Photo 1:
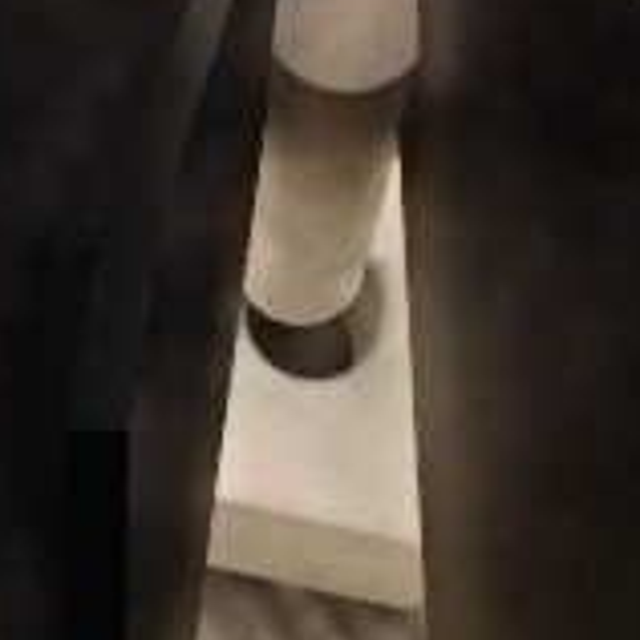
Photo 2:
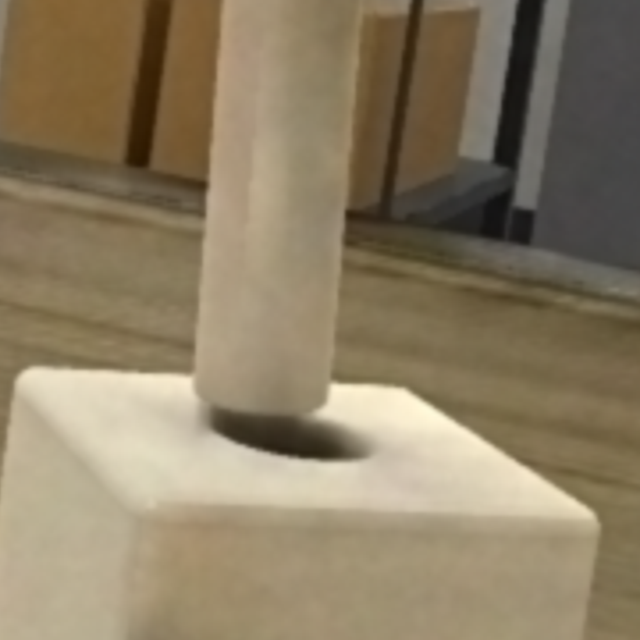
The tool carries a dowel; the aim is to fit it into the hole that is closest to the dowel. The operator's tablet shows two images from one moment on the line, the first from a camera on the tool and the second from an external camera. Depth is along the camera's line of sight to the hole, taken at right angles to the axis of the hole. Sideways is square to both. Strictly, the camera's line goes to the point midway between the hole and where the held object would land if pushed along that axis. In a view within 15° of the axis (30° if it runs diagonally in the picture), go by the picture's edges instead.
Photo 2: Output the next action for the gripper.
Swing the dowel's top 4 deg right and 2 deg farther from the camera, pivoting on its leading end. Move the dowel 2.5 mm right and 1.5 mm closer to the camera. Then push it straight in.
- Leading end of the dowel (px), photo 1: (300,264)
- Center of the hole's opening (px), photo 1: (315,307)
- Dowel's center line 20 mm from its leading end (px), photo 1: (316,178)
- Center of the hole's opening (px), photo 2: (294,432)
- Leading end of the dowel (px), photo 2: (260,397)
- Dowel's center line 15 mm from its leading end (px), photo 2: (278,171)
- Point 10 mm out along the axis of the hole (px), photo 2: (317,281)
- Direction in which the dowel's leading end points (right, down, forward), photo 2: [-0.08, 0.99, 0.13]
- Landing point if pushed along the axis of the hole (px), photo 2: (256,420)
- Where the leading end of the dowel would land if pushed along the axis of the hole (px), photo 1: (298,270)
